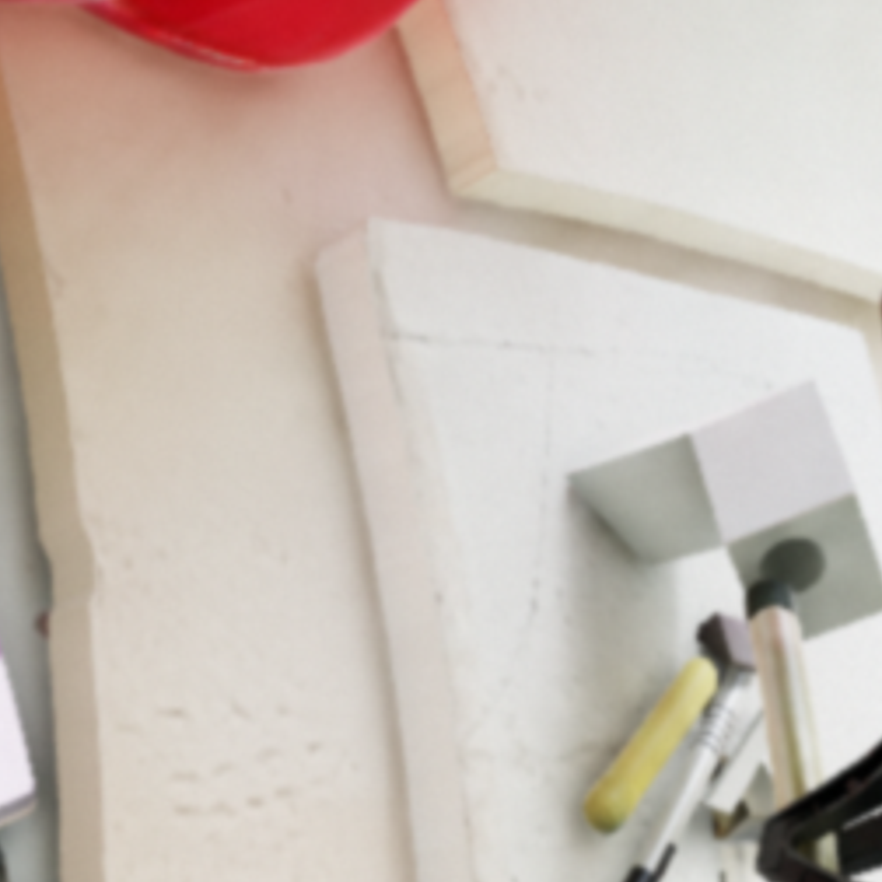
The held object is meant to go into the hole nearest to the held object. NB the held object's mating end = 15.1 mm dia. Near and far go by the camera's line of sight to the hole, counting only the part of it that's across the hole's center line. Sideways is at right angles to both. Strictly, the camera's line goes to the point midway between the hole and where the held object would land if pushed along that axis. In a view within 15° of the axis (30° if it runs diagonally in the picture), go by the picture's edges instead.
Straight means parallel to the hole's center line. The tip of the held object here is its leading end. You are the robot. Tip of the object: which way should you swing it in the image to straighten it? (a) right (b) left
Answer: b
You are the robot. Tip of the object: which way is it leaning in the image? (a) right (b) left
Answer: a
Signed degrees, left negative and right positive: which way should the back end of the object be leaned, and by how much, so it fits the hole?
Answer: +4°
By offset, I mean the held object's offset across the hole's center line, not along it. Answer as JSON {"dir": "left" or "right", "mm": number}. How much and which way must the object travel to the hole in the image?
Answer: {"dir": "right", "mm": 9.5}
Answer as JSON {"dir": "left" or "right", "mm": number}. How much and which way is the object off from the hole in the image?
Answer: {"dir": "left", "mm": 9.5}
